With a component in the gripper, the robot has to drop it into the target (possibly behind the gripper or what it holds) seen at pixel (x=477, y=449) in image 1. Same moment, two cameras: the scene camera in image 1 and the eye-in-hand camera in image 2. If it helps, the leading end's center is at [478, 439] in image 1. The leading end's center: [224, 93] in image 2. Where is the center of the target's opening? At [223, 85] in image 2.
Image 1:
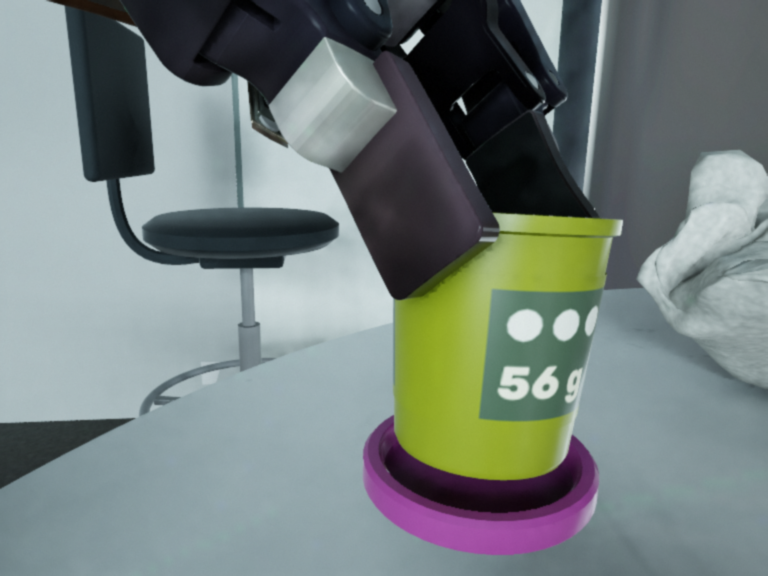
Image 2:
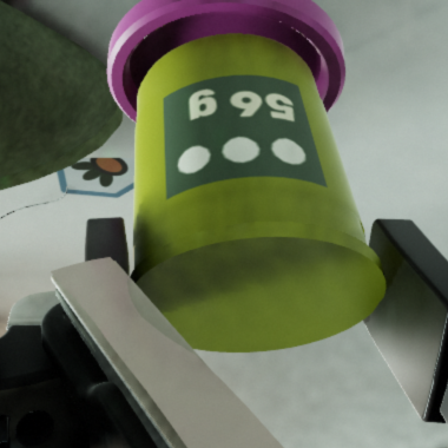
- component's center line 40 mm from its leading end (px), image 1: [493, 258]
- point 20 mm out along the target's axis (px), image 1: [482, 364]
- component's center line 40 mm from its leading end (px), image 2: [239, 258]
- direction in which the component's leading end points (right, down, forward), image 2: [0.00, -0.87, 0.50]
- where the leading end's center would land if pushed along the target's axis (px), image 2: [224, 85]
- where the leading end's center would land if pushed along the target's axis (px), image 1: [477, 449]
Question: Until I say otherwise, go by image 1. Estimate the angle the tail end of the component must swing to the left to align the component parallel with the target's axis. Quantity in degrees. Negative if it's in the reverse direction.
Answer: +1
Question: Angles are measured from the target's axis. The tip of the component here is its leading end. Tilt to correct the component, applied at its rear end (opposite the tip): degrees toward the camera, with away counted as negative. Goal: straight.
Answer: 6°
